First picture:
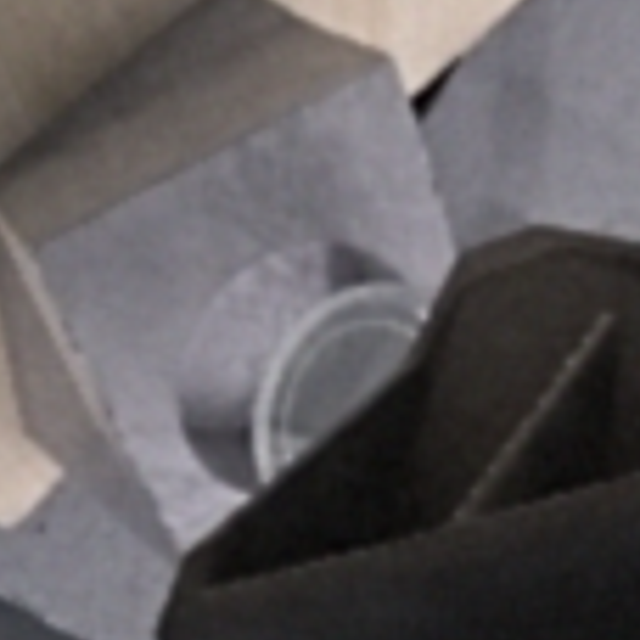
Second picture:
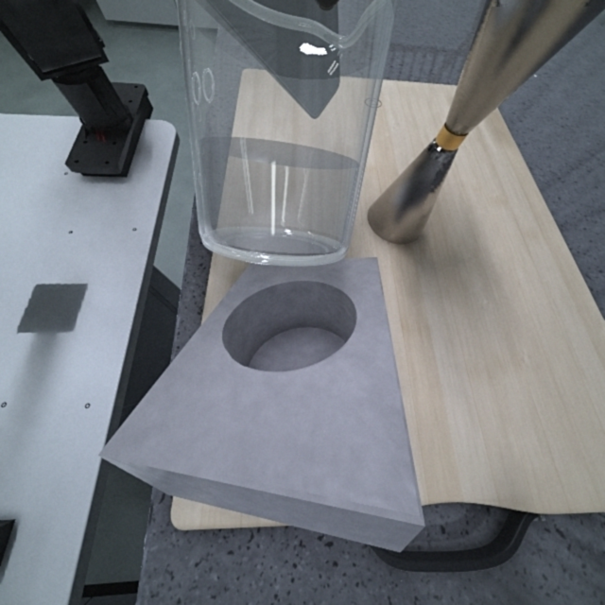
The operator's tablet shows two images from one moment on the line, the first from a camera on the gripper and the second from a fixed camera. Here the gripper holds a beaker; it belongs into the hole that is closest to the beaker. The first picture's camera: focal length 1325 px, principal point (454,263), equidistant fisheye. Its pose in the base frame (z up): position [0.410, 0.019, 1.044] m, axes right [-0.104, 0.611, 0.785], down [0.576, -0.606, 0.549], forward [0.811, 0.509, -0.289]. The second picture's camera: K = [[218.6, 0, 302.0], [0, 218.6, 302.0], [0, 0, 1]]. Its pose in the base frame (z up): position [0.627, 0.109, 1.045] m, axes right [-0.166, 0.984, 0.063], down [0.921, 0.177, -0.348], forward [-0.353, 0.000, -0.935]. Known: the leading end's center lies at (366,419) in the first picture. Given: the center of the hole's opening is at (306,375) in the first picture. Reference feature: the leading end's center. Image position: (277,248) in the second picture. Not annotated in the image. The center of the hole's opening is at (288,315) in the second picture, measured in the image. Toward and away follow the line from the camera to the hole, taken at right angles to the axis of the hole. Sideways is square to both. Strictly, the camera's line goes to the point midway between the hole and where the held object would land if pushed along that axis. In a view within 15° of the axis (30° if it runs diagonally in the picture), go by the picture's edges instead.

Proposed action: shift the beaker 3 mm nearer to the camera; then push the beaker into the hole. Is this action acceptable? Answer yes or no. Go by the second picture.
No. Swing the beaker's rear end 16° to the left and 7° nearer to the camera, pivoting on its leading end. Then make that move, and slide it straight in.
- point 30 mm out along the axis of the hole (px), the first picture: (392,453)
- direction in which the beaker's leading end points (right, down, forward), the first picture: [-0.61, -0.04, 0.79]
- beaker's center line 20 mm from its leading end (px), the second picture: (281,172)
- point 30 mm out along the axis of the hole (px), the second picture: (269,233)
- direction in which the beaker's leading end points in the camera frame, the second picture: [-0.11, 0.89, 0.44]
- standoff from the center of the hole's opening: 24 mm
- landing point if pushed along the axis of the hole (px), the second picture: (290,309)
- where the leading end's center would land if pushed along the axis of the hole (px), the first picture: (299,359)
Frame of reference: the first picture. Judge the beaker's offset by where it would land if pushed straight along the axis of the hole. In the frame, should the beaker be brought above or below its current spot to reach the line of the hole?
Below
